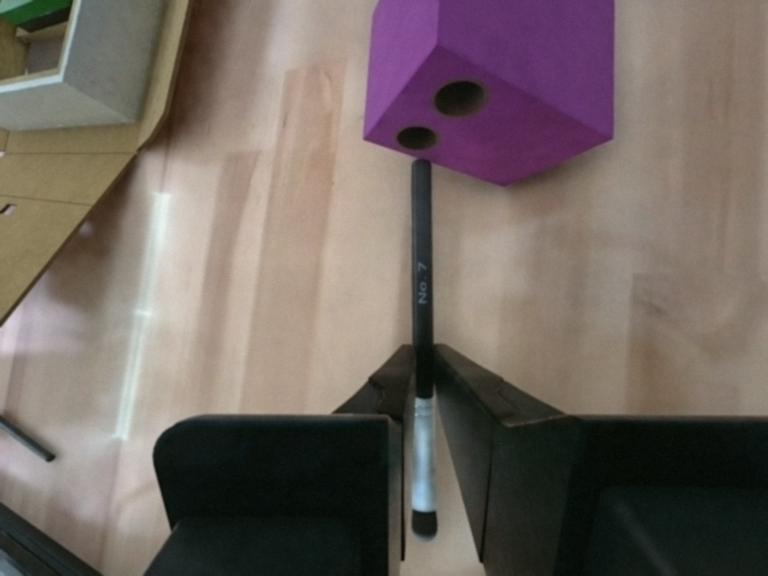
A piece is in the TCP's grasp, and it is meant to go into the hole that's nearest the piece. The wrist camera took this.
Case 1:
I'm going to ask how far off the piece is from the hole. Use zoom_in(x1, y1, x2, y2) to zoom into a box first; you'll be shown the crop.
zoom_in(360, 90, 520, 250)
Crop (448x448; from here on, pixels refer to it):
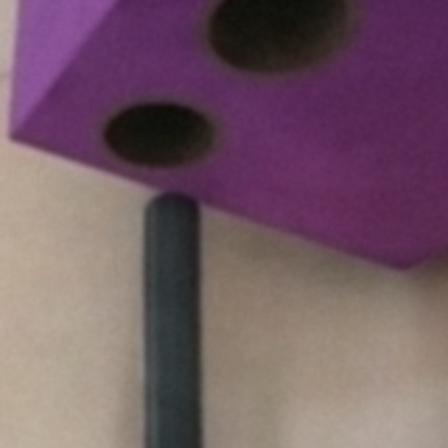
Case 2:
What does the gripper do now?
Swing the piece's back end 4.3° to the left and 9.0° nearer to the camera, pivoting on its leading end. Move the piece 3 mm nearer to the camera. Then push it straight in.
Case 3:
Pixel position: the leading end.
(170,193)
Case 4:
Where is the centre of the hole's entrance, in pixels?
(159,137)
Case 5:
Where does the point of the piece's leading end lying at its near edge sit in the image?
(172,182)
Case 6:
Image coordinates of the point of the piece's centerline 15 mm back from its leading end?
(172,320)
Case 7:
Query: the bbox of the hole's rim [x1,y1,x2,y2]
[103, 102, 215, 167]
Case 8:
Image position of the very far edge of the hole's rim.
(157,167)
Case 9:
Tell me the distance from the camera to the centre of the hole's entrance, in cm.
11.0 cm
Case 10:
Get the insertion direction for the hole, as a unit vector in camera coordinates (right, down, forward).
[0.07, -0.99, 0.08]
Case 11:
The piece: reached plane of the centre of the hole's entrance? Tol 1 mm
no
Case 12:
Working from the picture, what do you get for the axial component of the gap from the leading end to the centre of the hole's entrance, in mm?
5
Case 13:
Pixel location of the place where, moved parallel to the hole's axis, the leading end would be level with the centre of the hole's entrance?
(173,151)
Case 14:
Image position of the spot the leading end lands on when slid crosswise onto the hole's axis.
(156,180)
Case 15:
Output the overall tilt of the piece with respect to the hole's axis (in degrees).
10.0
